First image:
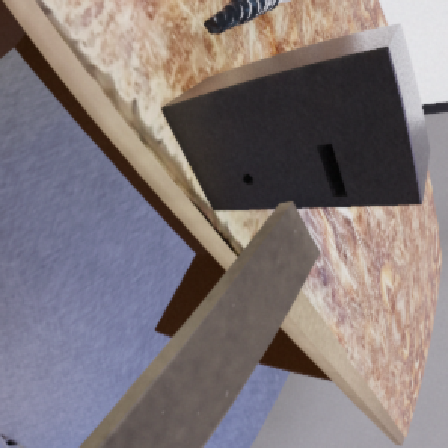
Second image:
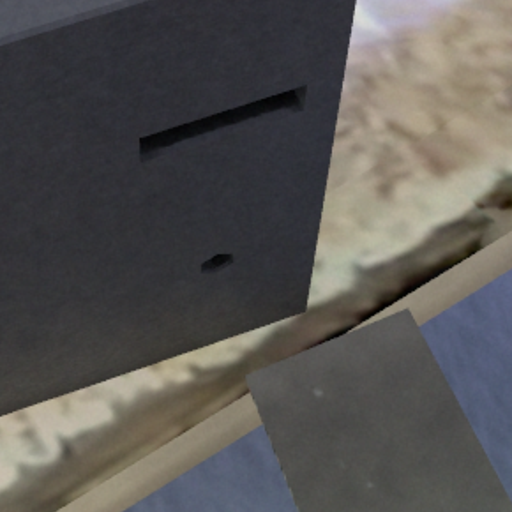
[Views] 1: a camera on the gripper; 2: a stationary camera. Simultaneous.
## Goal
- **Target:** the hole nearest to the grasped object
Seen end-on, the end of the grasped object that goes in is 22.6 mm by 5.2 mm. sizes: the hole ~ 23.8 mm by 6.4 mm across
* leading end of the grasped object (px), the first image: [300, 228]
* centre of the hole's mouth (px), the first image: [332, 171]
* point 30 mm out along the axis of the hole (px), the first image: [306, 219]
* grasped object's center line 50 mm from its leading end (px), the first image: [215, 357]
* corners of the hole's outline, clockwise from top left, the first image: [316, 145], [331, 143], [347, 196], [333, 196]
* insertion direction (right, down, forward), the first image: [0.52, -0.59, 0.62]
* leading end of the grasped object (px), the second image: [327, 348]
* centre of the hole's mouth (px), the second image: [223, 123]
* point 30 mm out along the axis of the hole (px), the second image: [312, 315]
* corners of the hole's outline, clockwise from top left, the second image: [139, 138], [307, 84], [304, 110], [140, 162]
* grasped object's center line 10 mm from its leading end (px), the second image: [361, 421]
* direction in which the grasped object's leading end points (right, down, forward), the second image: [-0.35, -0.81, 0.47]
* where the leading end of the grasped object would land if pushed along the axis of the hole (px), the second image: [223, 124]
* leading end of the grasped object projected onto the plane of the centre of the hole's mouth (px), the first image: [332, 171]
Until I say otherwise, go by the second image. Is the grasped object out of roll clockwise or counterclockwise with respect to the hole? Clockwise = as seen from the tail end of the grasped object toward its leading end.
counterclockwise
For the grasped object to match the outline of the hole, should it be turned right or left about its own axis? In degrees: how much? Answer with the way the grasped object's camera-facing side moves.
right, 8.3°
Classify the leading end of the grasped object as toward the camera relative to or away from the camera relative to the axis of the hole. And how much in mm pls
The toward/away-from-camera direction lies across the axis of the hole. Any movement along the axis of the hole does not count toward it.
away, 0.1 mm
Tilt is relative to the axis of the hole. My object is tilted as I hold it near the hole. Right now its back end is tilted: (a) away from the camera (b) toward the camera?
a
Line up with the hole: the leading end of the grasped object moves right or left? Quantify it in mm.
0.0 mm
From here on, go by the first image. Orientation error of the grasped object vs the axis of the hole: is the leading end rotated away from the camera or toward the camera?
toward
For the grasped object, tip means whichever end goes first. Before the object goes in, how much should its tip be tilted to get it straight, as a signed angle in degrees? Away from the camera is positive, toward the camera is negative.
+2.5°
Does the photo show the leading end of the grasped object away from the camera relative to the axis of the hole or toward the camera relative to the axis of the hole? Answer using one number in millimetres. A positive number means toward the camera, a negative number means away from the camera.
-0.1
